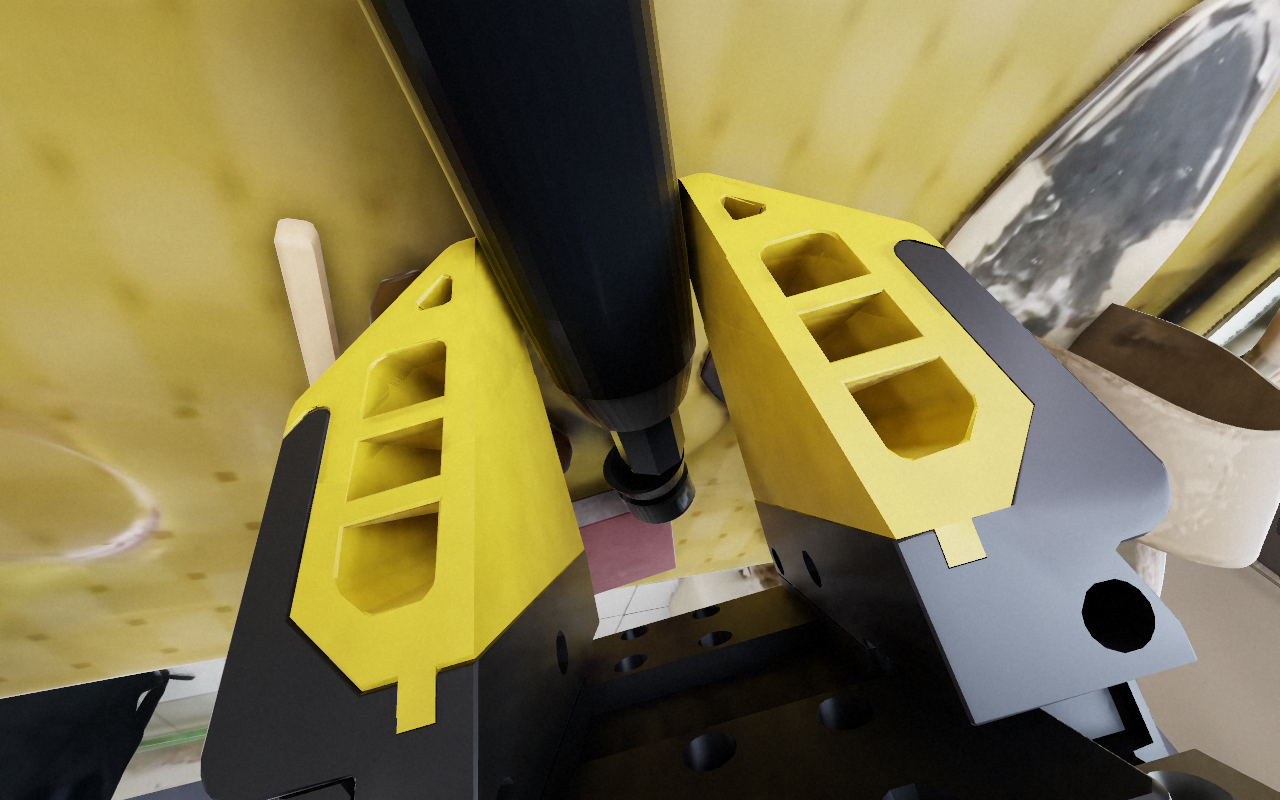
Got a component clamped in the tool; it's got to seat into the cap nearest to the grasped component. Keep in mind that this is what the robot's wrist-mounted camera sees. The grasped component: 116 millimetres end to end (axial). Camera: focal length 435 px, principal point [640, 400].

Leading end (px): [652, 448]
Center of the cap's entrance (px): [643, 459]
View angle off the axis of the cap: 37°
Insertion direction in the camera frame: [0.27, 0.65, 0.72]
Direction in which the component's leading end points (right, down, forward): [0.20, 0.67, 0.72]
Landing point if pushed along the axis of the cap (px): [661, 467]
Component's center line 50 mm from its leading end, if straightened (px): [592, 308]
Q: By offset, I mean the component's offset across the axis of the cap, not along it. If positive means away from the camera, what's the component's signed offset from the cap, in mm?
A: -5.3 mm
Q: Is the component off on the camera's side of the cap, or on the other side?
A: the camera's side
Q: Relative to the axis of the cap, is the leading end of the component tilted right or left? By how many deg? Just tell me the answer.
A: Left, 4°
